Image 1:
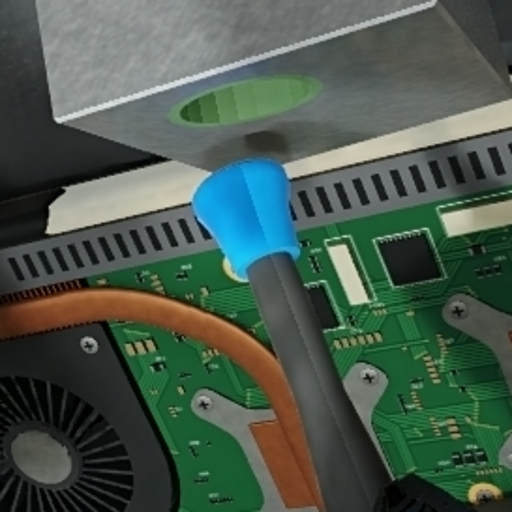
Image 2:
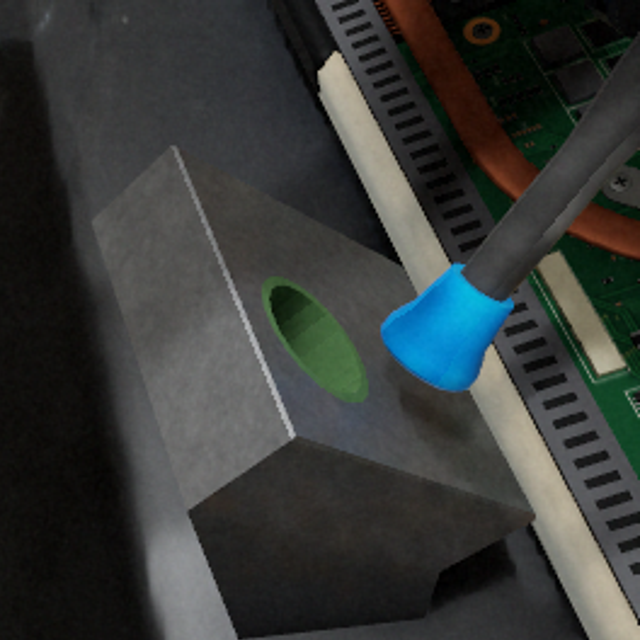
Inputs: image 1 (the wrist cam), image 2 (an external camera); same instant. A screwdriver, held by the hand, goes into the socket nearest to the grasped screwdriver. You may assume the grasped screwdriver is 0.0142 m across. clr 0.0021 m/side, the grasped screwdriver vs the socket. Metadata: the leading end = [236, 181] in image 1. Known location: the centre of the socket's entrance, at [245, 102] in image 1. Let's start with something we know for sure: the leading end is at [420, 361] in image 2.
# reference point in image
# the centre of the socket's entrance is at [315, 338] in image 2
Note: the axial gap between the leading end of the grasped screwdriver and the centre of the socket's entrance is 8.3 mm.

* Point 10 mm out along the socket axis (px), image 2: [371, 296]
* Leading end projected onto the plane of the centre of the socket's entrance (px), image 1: [225, 126]
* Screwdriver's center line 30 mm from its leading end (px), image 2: [567, 183]
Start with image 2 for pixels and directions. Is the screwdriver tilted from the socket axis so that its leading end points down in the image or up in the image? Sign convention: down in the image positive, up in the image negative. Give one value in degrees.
15.4
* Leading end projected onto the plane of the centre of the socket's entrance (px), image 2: [372, 393]
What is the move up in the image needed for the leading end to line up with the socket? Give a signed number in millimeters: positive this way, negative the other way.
11
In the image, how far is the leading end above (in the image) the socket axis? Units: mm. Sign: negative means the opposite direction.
-11
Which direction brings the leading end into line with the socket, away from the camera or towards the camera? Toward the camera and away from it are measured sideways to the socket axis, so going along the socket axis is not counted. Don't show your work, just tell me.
Towards
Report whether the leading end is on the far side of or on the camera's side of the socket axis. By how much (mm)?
Far side, 4 mm
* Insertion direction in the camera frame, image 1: [-0.21, -0.93, 0.30]
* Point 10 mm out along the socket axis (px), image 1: [260, 171]
